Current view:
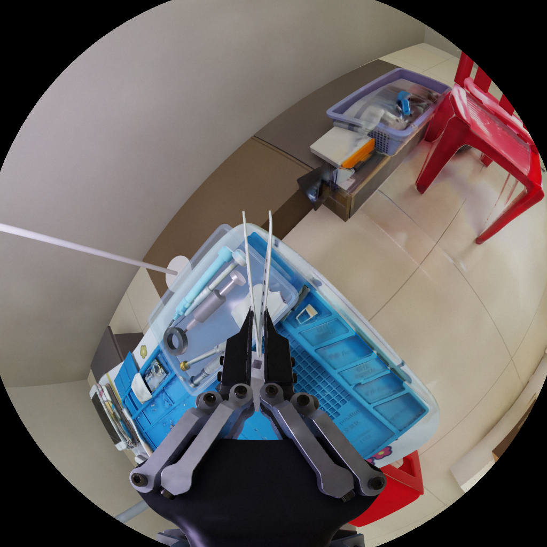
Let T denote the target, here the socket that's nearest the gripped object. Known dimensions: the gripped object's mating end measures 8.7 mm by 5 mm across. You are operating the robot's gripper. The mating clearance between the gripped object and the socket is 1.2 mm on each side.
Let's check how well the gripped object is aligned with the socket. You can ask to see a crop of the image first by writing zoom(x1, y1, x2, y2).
zoom(220, 300, 320, 400)
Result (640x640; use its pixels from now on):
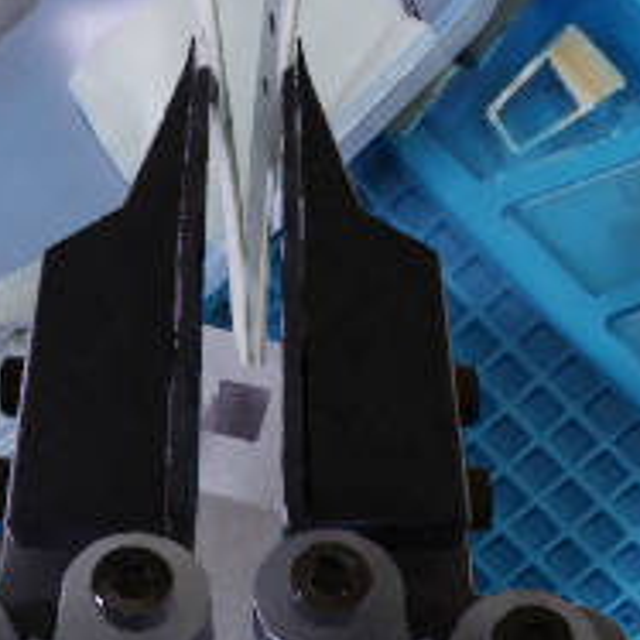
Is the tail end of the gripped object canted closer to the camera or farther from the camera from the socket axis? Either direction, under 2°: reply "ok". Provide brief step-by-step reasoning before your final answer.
If it were straight, the gripped object would be seen about 51° from end-on
It's seen about 41° from end-on
Its tail end leans 51 - 41 = 10° closer to the camera, so its leading end points farther from the camera
=> Closer
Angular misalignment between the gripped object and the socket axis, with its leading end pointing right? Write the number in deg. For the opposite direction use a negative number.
+6
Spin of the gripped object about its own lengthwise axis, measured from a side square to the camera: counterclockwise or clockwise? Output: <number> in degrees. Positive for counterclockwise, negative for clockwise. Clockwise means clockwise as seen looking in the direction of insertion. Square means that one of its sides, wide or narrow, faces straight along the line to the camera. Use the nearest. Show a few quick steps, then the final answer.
Across its leading end, its midline runs from (237, 346) to (260, 342)
Square to the camera, that would run from (237, 344) to (260, 344)
So it's rolled about 10° counterclockwise
=> +10
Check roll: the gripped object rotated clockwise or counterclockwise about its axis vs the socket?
Counterclockwise
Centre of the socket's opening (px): (237, 409)
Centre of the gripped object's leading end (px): (249, 344)
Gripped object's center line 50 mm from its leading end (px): (245, 28)
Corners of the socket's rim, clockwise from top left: (219, 378), (273, 390), (256, 443), (200, 429)
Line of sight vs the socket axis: 48°
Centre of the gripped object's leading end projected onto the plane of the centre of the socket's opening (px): (239, 409)
